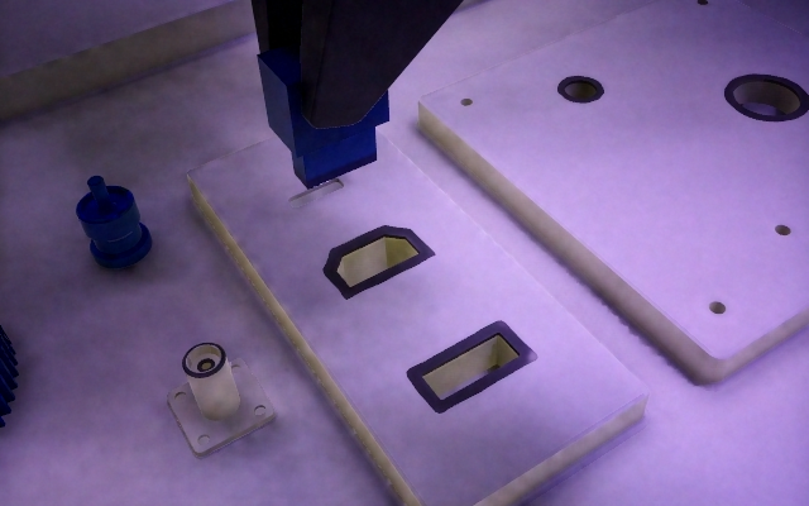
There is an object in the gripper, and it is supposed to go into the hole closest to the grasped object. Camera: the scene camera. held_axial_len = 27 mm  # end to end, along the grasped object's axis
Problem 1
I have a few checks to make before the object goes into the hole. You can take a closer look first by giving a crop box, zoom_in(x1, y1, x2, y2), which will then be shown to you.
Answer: zoom_in(220, 80, 500, 360)
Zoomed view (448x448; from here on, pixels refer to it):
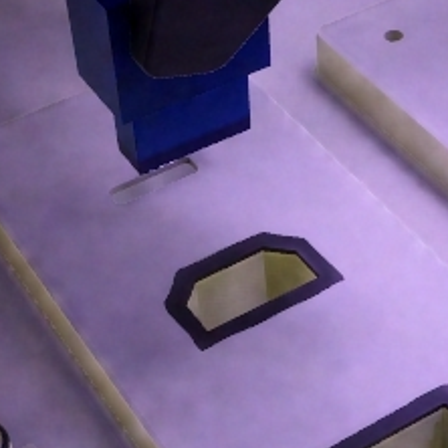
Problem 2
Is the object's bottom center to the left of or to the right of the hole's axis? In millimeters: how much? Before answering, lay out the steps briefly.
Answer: Bottom at x=181, y=134, hole at x=246, y=282
Gap along the axis ≈ 25.5 mm
Pushed straight in, it lands at x=201, y=272
Its miss has a component of 44.0 px left
Scale that way ≈ 7.02 px/mm
Offset = 44.0 / 7.02 = 6.3 mm
Answer: 6.3 mm left
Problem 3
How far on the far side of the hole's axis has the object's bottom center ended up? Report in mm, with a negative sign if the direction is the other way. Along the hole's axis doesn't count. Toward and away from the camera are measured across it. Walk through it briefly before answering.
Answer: Bottom at x=181, y=134, hole at x=246, y=282
Gap along the axis ≈ 25.5 mm
Pushed straight in, it lands at x=201, y=272
Its miss has a component of 15.1 px to the far side
Scale that way ≈ 4.98 px/mm
Offset = 15.1 / 4.98 = 3.0 mm
Answer: 3.0
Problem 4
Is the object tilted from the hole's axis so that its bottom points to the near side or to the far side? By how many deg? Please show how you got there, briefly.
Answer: If it were straight, the object would be seen about 51° from end-on
It's seen about 51° from end-on
Its tail end leans 51 - 51 = 0°
Answer: 0°
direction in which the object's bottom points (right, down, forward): [0.02, 0.70, 0.72]
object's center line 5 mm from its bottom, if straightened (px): x=177, y=104
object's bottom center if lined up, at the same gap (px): x=231, y=143
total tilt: 2°
